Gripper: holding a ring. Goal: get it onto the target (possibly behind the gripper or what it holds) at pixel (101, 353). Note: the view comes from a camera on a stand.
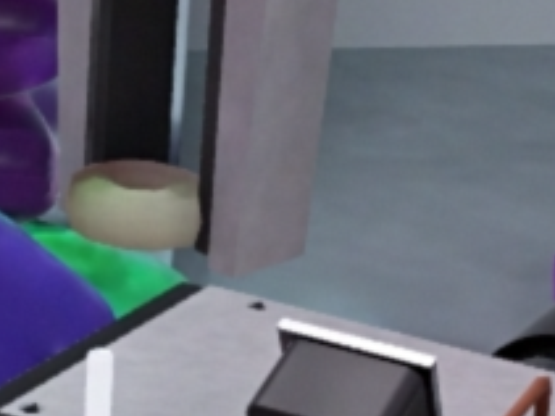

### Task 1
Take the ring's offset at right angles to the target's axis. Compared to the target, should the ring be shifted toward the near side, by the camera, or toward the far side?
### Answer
Toward the far side, 2.9 mm.
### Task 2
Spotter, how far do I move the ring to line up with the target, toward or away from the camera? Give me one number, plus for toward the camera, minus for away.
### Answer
-2.9 mm
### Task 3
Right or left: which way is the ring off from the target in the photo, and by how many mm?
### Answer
Right, 3.6 mm
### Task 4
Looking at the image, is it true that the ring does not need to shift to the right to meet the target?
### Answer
Yes
